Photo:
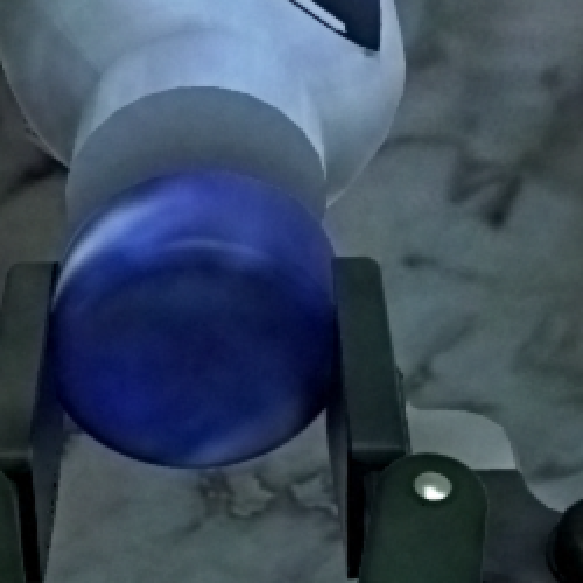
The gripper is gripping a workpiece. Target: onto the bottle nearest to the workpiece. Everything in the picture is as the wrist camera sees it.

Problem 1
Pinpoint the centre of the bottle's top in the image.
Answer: [198, 202]
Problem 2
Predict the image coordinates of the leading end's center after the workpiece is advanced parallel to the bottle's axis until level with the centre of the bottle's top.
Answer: [198, 256]
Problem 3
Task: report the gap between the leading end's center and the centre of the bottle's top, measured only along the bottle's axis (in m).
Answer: 0.007
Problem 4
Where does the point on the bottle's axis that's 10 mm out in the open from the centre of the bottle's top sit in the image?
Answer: [198, 245]
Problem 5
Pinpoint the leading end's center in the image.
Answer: [198, 286]
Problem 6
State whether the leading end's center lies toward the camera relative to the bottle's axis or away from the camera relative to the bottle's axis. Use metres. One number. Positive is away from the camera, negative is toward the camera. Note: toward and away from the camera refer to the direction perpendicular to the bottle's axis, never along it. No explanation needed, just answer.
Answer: 0.009
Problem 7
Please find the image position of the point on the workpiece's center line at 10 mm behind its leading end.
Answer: [198, 334]
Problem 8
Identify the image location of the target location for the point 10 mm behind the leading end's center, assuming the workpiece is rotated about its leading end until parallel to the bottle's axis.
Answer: [198, 334]
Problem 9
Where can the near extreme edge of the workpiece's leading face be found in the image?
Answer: [196, 168]
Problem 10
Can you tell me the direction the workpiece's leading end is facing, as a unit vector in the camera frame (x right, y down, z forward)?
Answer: [-0.01, -0.52, 0.85]
